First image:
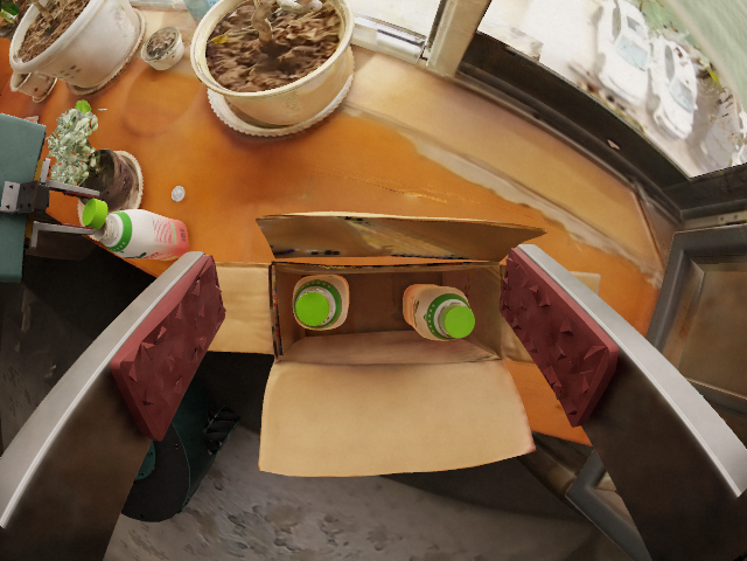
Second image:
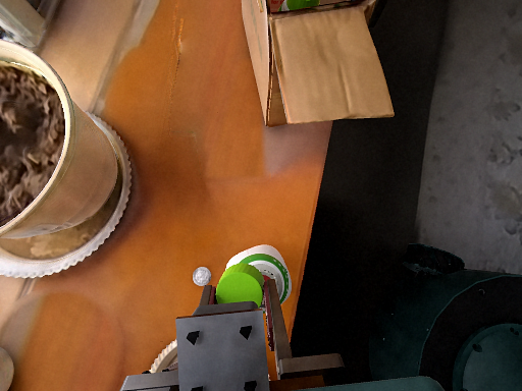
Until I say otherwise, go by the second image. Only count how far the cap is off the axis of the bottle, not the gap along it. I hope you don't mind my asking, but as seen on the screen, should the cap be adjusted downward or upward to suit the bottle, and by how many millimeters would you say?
Downward, 4.2 mm
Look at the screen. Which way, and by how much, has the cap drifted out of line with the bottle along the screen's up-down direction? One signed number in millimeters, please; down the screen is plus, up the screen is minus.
-4.2 mm
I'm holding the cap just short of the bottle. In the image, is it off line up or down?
up
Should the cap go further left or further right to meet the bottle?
right
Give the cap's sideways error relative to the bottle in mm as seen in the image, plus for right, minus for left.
-13.4 mm
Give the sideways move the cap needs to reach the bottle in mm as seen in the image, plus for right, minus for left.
+13.4 mm
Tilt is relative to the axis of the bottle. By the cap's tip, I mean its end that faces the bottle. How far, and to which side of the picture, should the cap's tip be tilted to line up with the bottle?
6° to the left
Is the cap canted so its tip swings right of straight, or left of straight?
Right
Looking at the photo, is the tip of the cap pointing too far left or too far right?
It's pointing too far right.
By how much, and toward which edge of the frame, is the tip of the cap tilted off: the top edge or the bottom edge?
15° toward the top edge
